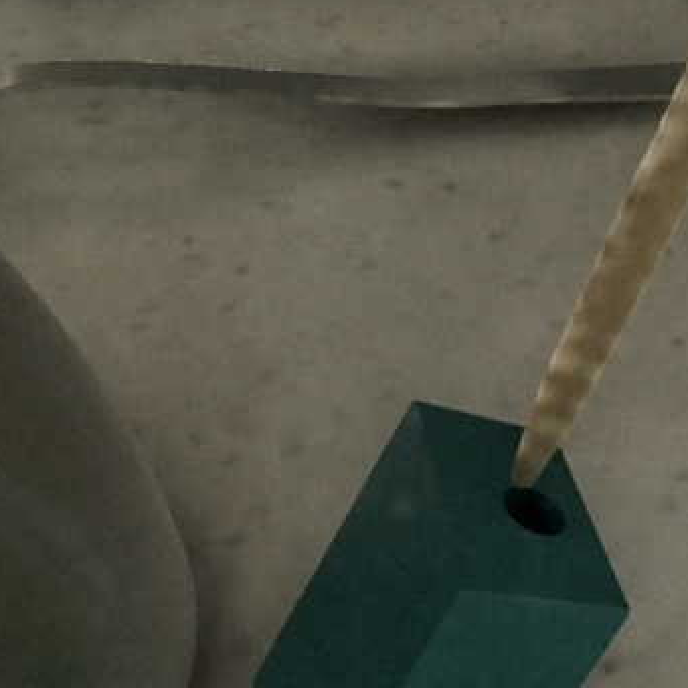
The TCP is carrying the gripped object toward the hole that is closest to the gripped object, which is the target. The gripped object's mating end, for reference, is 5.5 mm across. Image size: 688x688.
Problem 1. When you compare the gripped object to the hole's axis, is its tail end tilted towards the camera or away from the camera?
towards
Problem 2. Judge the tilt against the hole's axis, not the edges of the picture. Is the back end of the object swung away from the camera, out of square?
No
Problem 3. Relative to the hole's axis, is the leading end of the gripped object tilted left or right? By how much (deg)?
right, 5 degrees
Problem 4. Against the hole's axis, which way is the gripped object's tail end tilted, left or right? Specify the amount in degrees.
left, 5 degrees
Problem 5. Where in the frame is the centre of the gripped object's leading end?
[520, 482]
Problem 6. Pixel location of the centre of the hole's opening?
[534, 510]
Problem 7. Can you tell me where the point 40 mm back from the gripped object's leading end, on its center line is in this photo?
[669, 175]
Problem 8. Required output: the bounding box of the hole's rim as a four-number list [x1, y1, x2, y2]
[502, 485, 565, 536]
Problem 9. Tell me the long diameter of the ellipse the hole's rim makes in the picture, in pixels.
71 px
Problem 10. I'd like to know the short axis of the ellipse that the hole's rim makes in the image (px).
39 px
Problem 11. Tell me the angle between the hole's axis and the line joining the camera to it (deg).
58 degrees
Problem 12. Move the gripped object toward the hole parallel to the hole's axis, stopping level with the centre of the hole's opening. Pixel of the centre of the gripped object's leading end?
[511, 496]
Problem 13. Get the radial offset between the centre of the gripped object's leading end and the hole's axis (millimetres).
3.0 mm
